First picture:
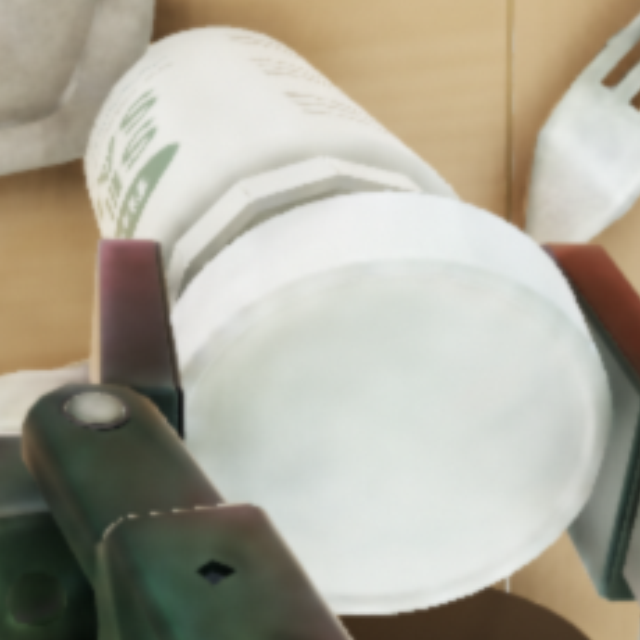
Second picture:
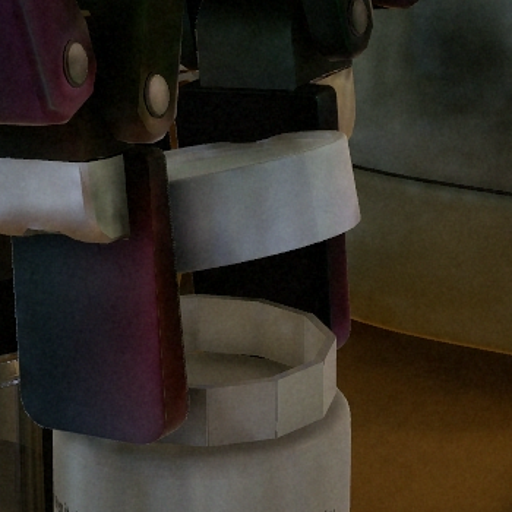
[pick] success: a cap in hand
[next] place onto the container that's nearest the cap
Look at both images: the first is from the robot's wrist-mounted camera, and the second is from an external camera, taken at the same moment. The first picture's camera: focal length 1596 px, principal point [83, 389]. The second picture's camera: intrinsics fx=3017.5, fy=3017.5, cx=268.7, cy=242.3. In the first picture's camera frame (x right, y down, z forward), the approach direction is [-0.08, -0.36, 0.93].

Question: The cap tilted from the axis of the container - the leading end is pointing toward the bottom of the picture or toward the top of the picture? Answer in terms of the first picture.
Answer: up

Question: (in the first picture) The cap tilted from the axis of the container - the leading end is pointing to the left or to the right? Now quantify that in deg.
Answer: 5.0 degrees right

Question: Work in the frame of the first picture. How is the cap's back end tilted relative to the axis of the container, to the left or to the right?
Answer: left

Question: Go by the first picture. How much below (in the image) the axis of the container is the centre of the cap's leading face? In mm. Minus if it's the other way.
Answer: -0.8

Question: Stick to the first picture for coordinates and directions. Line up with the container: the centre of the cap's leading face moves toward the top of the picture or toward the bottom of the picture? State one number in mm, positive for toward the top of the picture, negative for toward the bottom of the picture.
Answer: -0.8
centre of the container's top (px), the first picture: [333, 341]
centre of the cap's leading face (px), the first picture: [366, 377]
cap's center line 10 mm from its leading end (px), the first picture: [381, 439]
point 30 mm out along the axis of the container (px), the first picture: [412, 453]
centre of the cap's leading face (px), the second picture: [206, 248]
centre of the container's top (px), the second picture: [201, 339]
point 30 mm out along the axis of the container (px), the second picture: [201, 125]
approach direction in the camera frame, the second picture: [0.00, 0.95, 0.32]
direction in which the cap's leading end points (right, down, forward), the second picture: [0.18, 0.98, 0.13]
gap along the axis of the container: 13.1 mm
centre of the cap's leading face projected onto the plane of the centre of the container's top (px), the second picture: [206, 341]
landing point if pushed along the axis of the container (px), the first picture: [335, 333]

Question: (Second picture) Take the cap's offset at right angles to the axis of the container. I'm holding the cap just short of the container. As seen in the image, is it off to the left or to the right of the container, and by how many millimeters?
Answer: To the right, 0.7 mm

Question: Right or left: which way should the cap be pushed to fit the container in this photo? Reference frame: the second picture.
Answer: It should be pushed to the left.
